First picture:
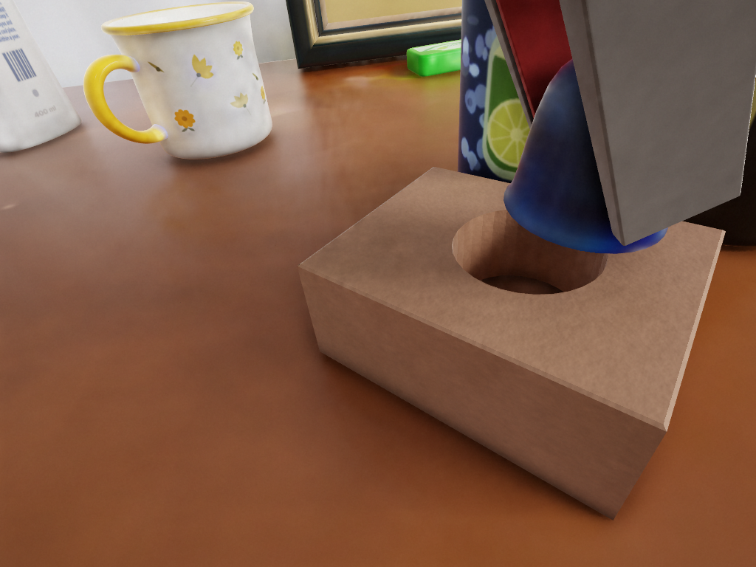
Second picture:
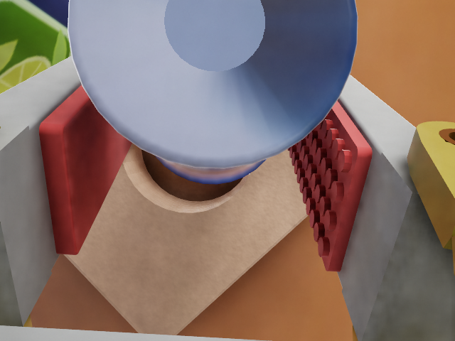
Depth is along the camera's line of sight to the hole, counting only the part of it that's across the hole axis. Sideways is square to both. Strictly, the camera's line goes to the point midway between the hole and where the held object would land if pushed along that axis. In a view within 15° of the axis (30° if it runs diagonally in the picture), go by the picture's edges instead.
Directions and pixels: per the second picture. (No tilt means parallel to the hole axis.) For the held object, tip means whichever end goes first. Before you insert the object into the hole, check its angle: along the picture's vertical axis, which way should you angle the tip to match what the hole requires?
Up
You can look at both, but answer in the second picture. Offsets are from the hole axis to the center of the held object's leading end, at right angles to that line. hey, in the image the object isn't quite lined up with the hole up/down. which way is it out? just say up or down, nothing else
up
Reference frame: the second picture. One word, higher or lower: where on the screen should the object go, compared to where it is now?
lower
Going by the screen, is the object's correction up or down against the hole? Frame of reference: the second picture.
The correction is down on the screen.
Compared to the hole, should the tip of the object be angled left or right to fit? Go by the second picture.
Right.
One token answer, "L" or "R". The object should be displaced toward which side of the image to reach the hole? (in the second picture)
L
